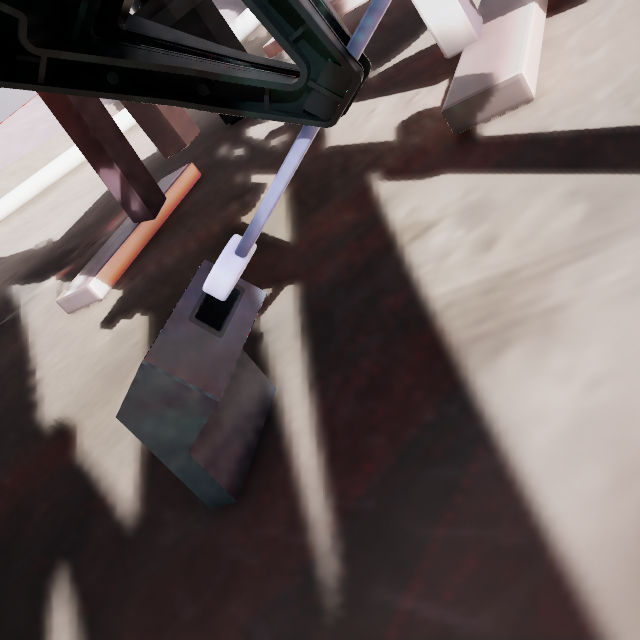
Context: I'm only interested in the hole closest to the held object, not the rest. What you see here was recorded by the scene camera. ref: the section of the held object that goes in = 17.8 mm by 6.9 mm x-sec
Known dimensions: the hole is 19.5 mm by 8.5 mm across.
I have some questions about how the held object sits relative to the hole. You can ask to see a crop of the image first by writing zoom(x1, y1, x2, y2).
zoom(90, 60, 430, 400)
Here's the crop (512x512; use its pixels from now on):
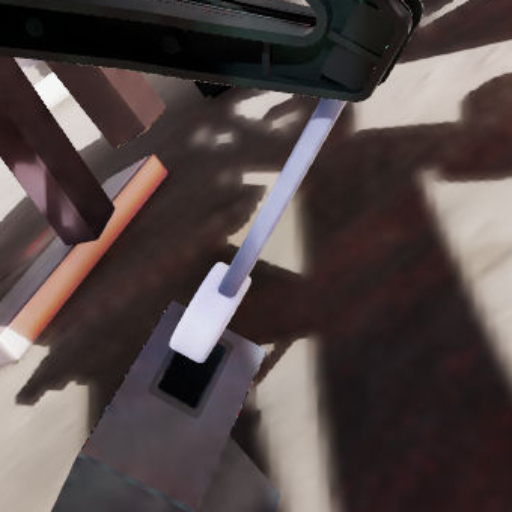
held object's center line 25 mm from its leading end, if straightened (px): (242, 249)
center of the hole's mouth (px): (192, 366)
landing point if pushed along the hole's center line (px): (183, 361)
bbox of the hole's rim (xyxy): [154, 326, 228, 409]
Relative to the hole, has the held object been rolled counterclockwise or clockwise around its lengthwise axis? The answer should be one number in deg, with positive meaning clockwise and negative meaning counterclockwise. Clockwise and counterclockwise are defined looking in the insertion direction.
3.2
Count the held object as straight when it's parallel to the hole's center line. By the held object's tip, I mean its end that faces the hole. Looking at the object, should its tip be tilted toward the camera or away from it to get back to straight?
away
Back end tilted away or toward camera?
away
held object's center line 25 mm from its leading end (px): (248, 243)
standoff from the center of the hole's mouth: 3.4 mm
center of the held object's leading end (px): (190, 349)
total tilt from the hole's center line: 6.8°
